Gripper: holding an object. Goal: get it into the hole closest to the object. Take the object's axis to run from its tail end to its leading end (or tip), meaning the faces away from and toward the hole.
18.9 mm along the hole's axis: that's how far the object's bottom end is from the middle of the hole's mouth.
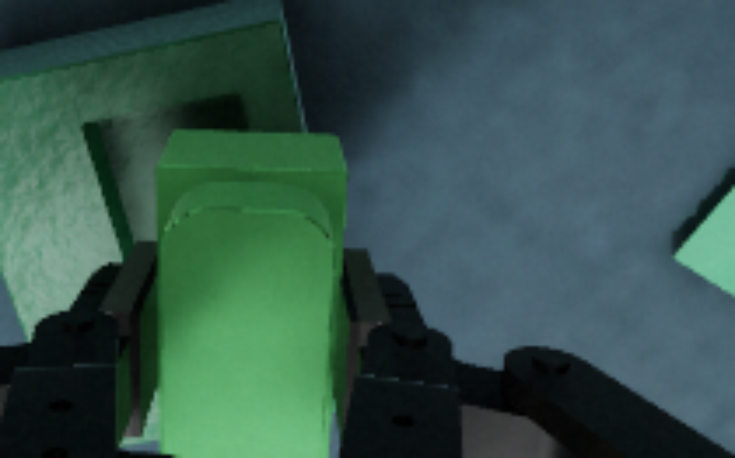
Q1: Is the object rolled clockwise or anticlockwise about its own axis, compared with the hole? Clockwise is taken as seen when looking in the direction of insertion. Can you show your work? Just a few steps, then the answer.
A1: Across its leading end, its midline runs from (173, 279) to (329, 285)
Matched to the hole, that would run from (175, 295) to (328, 268)
So it's rolled about 14° clockwise
Final answer: Clockwise
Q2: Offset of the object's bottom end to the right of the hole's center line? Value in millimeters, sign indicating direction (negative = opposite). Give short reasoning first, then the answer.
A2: Leading end at (250, 282), hole at (196, 245)
Gap along the axis ≈ 18.9 mm
Pushed straight in, it lands at (252, 239)
Its miss has a component of 54.7 px to the right
Scale that way ≈ 4.4 px/mm
Offset = 54.7 / 4.4 = 12.4 mm
Final answer: 12.4
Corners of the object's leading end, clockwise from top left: (172, 129), (339, 134), (320, 417), (173, 410)
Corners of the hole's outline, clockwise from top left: (79, 124), (240, 91), (300, 353), (159, 376)
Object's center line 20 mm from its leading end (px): (247, 331)
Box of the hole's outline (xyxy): [79, 91, 300, 376]
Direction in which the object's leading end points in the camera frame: [0.04, -0.33, 0.94]
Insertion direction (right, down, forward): [0.02, -0.39, 0.92]
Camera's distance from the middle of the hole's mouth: 18.2 cm
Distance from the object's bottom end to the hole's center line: 12.7 mm
